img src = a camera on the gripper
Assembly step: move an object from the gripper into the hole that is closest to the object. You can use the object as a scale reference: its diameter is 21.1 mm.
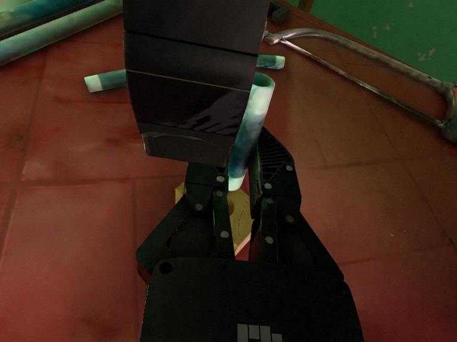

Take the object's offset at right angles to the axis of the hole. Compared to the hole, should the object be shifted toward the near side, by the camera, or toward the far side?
Toward the near side, 6 mm.
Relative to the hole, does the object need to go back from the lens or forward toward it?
Forward toward the lens, 6 mm.
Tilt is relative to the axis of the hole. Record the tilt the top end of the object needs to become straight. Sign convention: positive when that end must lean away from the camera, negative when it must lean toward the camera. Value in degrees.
-10°
